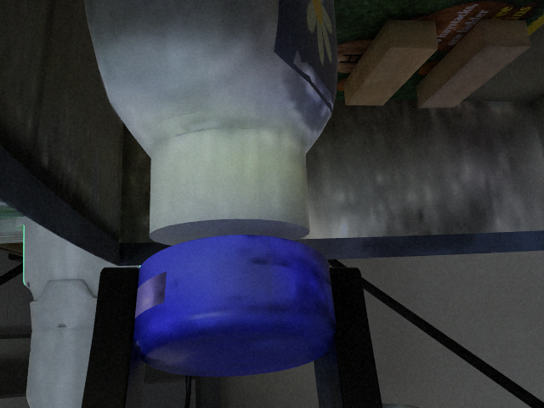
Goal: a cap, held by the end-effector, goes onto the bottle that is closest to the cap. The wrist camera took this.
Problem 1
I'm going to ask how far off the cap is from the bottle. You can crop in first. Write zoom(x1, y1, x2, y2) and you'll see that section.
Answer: zoom(70, 100, 370, 400)
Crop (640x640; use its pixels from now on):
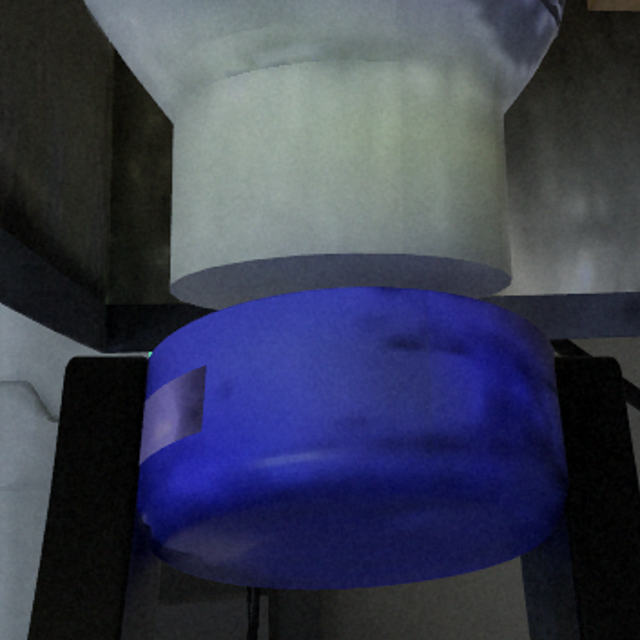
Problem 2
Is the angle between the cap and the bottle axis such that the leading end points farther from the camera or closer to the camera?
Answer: farther
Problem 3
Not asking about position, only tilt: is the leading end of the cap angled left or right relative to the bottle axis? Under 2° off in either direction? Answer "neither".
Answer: neither
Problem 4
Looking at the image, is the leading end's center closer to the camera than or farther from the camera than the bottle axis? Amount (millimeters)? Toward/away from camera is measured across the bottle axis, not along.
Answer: closer, 6.6 mm
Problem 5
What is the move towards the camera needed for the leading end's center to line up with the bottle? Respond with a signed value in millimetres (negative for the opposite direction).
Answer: -6.6
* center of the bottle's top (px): (343, 289)
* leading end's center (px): (352, 371)
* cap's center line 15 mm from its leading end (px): (355, 522)
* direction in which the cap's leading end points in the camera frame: [-0.06, -0.86, 0.51]
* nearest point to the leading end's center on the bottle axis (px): (345, 378)
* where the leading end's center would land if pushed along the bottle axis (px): (349, 277)
